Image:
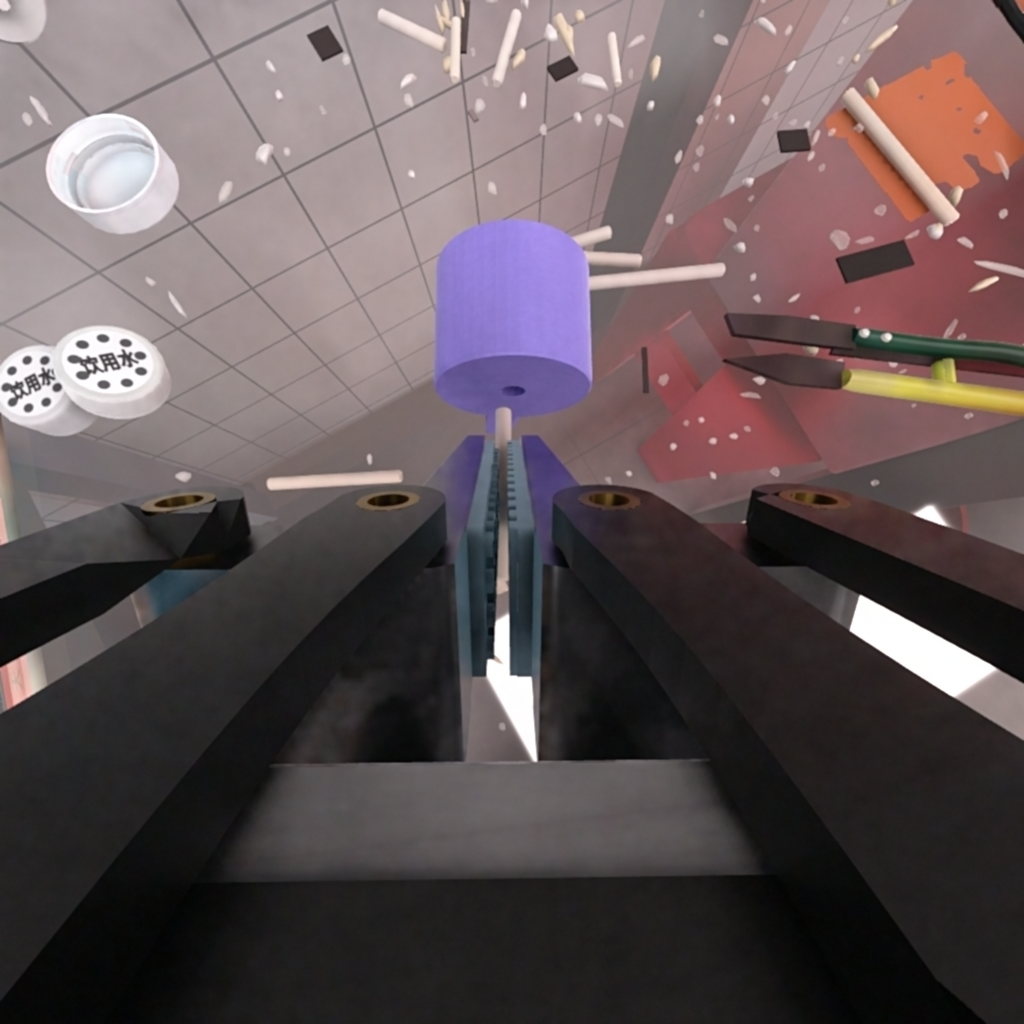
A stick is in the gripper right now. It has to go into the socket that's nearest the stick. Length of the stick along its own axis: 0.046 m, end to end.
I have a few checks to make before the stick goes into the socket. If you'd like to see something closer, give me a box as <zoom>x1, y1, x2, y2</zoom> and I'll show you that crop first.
<zoom>420, 360, 610, 550</zoom>
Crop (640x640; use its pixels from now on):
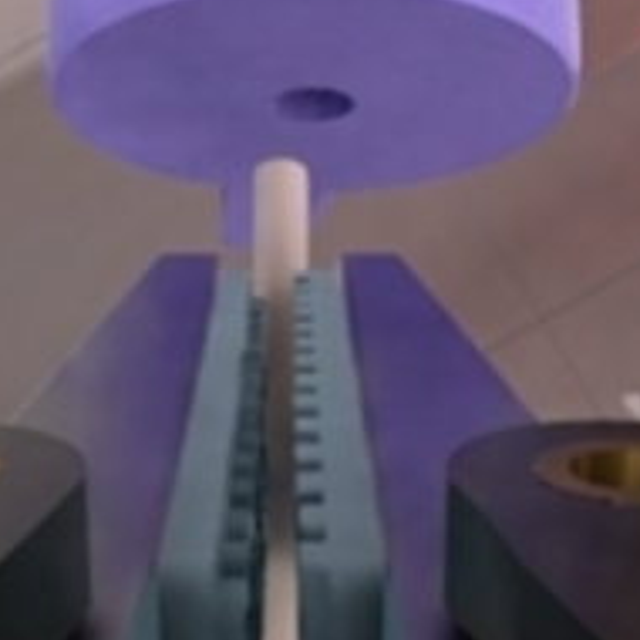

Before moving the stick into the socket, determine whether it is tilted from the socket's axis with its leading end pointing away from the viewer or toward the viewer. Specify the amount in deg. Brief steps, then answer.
Leading end at [280, 166]
30 mm back along its center line: [282, 530]
If it were straight, that would be at [281, 535]
The difference has a component of 4.0 px toward the viewer
At about 1.58 px/mm, that's 4.0 / 1.58 = 2.5 mm
Its tail end leans asin(2.5 / 30) = 5° that way, so its leading end points away from the viewer
Answer: away, 5°

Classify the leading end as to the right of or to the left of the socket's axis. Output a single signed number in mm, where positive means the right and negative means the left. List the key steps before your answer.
Leading end at [280, 166], socket at [313, 105]
Gap along the axis ≈ 5.1 mm
Pushed straight in, it lands at [280, 105]
Its miss has a component of 32.4 px to the left
Scale that way ≈ 12.34 px/mm
Offset = 32.4 / 12.34 = 2.6 mm
Answer: -2.6
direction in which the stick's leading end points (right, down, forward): [-0.01, -0.98, 0.22]
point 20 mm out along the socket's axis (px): [314, 346]
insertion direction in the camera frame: [-0.01, -0.99, 0.13]
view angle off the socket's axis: 67°
